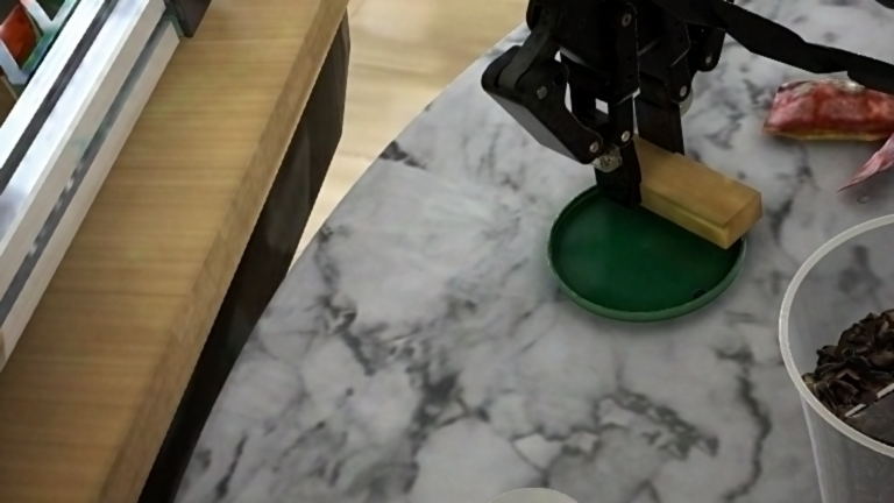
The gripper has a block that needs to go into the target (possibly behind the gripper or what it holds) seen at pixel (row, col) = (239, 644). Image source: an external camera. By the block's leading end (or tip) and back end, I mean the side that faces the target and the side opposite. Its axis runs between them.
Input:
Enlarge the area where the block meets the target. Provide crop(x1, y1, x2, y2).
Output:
crop(490, 0, 880, 390)
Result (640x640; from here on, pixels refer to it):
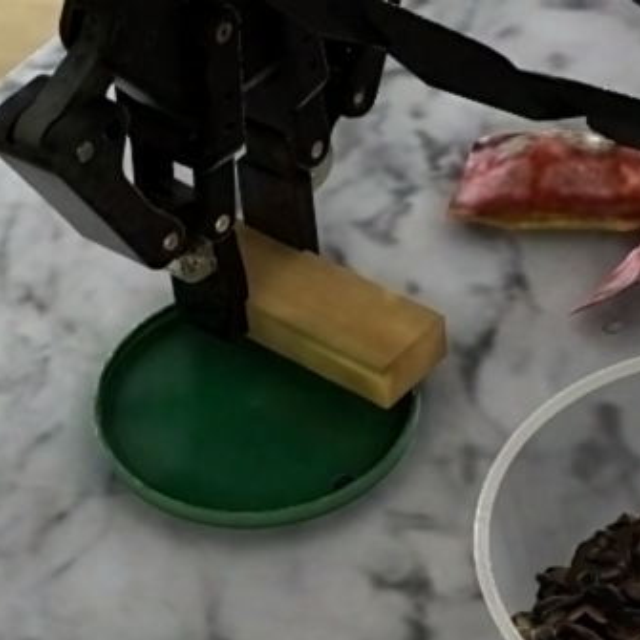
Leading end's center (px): x=308, y=327
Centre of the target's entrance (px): x=253, y=393
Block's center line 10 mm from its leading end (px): x=304, y=300
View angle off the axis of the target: 44 degrees
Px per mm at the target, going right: 3.8
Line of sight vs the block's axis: 47 degrees
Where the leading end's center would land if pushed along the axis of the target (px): x=308, y=334
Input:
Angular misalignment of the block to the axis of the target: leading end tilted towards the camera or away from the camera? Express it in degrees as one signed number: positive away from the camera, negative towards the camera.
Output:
-1
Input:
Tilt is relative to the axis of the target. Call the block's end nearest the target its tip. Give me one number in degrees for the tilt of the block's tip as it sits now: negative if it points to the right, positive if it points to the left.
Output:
-2°
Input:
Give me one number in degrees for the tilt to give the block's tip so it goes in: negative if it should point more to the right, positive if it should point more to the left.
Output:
+2°
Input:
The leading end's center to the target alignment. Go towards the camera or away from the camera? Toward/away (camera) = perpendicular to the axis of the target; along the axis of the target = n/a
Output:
Towards
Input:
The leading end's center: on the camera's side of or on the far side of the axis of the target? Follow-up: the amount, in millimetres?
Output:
20.2 mm to the far side
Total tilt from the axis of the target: 3 degrees
